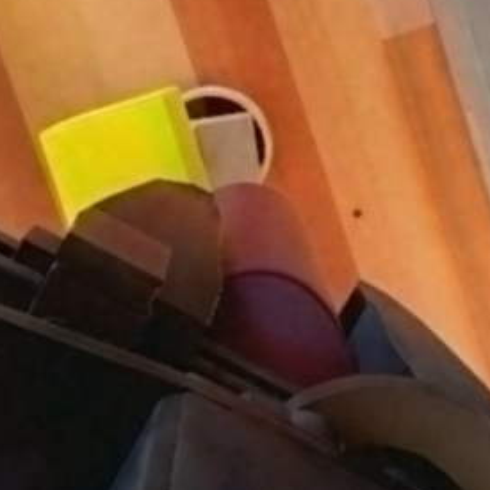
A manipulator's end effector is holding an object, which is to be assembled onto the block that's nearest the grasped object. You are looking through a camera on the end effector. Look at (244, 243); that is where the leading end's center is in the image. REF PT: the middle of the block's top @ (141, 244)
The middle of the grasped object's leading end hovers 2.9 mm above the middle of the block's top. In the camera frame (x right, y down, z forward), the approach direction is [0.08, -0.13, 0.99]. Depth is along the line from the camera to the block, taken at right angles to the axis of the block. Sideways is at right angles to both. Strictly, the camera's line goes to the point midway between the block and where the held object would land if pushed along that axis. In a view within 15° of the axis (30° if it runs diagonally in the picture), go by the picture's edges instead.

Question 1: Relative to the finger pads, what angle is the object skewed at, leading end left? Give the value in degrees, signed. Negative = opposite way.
0
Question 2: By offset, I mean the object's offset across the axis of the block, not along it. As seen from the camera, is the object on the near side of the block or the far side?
near
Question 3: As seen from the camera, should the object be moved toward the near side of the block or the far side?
far
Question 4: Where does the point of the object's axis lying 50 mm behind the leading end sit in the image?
(249, 331)
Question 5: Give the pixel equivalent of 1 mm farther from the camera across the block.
4.5
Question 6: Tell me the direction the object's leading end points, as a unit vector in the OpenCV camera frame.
[0.02, -0.13, 0.99]
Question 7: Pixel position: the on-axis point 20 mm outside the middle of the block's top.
(124, 272)
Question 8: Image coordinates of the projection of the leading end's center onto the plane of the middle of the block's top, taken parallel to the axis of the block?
(245, 240)
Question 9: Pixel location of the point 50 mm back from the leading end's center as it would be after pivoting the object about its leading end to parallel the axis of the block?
(230, 330)
